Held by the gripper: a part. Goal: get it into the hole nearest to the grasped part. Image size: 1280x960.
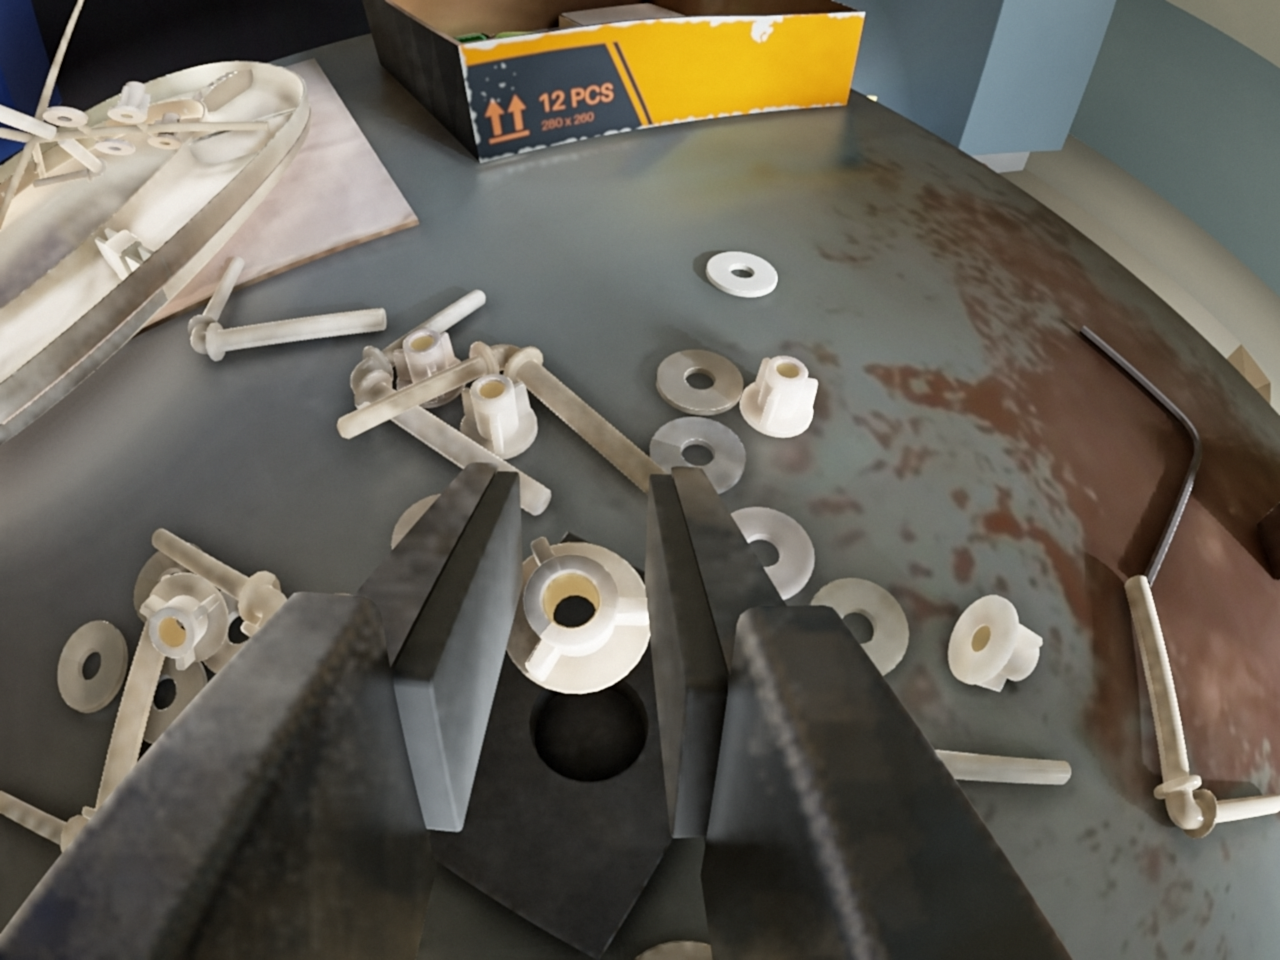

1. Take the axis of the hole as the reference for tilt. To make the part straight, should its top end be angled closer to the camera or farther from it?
It should be angled farther from the camera.
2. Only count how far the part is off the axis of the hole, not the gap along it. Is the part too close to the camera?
No.
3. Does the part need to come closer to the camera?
Yes.
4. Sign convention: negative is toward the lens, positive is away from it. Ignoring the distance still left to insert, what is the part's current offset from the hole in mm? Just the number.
7.5
